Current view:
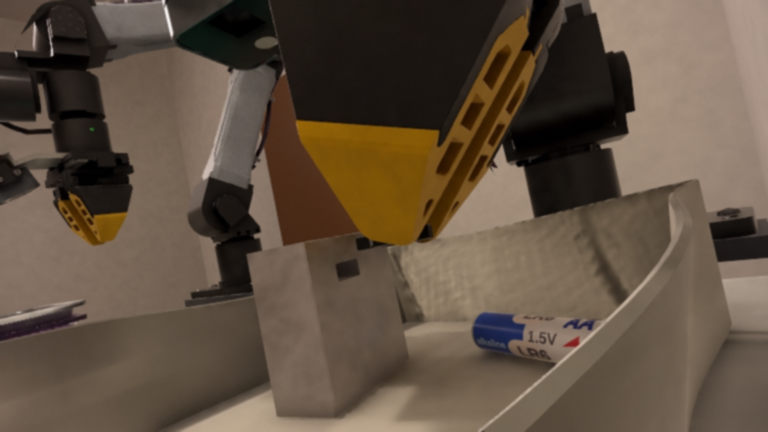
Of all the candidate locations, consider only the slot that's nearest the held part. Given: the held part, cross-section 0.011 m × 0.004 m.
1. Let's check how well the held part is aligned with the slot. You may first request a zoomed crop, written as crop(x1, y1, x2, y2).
crop(290, 170, 430, 310)
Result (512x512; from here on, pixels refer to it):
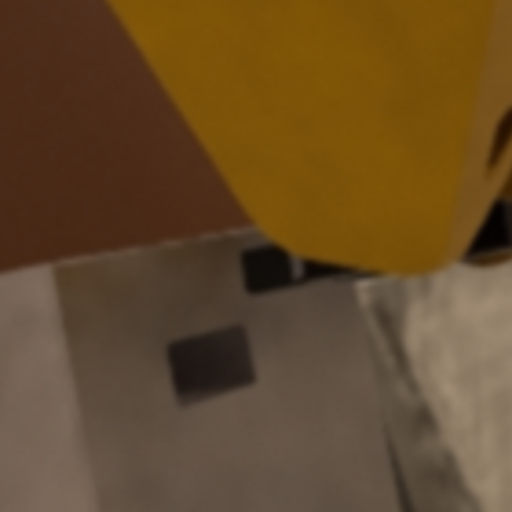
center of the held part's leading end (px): [252, 271]
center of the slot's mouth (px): [212, 364]
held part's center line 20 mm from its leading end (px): [467, 231]
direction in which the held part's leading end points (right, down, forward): [-0.87, 0.19, 0.46]
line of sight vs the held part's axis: 59°
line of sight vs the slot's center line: 56°
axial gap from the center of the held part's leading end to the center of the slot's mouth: 5 mm
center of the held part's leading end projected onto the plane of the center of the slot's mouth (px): [202, 281]
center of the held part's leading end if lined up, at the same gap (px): [263, 355]
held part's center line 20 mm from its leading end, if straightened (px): [465, 230]

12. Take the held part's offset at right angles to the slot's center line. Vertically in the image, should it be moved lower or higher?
Lower

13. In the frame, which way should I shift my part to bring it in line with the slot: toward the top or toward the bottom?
bottom

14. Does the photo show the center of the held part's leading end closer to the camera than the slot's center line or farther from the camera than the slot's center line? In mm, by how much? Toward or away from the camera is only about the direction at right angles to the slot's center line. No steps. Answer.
farther, 1 mm

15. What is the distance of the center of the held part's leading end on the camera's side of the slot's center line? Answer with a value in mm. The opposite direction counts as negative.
-1

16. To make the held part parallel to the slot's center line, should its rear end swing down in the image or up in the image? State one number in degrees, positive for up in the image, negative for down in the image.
0

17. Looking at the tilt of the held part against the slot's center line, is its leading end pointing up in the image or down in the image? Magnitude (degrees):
0°

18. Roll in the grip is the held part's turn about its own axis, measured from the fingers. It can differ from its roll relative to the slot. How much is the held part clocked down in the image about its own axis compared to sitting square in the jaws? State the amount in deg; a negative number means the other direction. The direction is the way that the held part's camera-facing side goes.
-6
